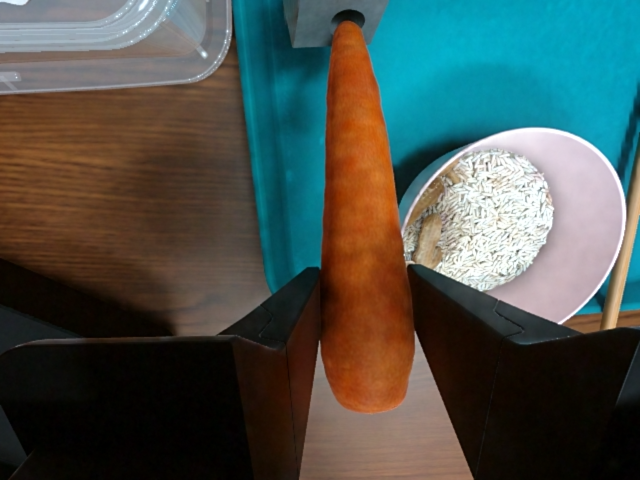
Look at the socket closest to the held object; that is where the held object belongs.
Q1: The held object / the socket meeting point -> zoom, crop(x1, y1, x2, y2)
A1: crop(270, 0, 440, 170)
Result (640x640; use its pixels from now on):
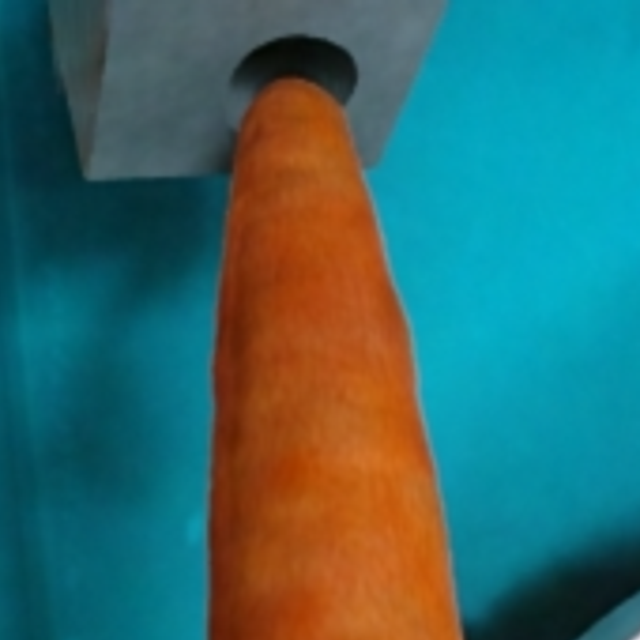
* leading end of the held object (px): (289, 90)
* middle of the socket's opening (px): (290, 89)
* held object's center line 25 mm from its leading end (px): (303, 325)
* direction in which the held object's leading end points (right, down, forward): [-0.04, -0.99, 0.16]
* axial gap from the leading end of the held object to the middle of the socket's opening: 2.1 mm
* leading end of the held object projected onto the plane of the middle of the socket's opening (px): (285, 71)
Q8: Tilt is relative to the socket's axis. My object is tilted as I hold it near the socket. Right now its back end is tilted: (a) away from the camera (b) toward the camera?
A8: b
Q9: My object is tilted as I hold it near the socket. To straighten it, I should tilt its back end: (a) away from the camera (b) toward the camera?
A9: a
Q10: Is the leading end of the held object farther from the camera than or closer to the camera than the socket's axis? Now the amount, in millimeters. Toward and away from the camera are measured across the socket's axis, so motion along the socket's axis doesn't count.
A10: 2.5 mm closer
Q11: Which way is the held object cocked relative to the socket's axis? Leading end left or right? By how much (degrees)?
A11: 9° right
